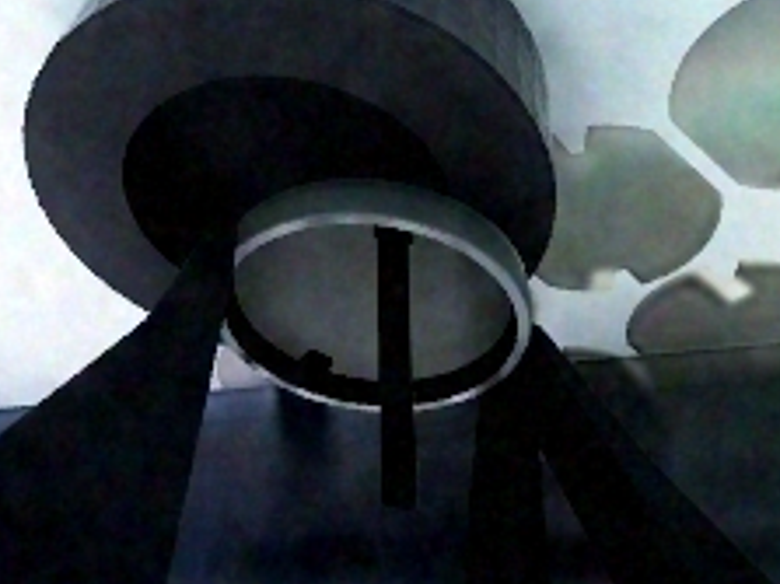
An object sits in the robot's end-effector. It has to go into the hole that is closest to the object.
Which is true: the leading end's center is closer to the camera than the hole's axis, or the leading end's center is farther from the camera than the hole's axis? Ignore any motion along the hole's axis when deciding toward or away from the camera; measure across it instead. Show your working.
Leading end at (374, 277), hole at (286, 208)
Gap along the axis ≈ 2.7 mm
Pushed straight in, it lands at (376, 264)
Its miss has a component of 39.5 px farther from the camera
Scale that way ≈ 4.32 px/mm
Offset = 39.5 / 4.32 = 9.1 mm
So: farther

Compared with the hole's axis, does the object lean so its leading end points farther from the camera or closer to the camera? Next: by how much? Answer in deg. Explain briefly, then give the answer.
Leading end at (374, 277)
30 mm back along its center line: (351, 457)
If it were straight, that would be at (351, 456)
The difference has a component of 0.9 px farther from the camera
At about 3.91 px/mm, that's 0.9 / 3.91 = 0.2 mm
Its tail end leans asin(0.2 / 30) = 0° that way
So: 0 deg
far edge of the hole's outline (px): (273, 308)
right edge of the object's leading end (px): (518, 303)
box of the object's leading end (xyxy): [229, 172, 522, 363]
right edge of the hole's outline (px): (449, 237)
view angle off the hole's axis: 47 deg
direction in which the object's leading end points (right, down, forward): [0.10, -0.66, 0.74]
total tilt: 0 deg
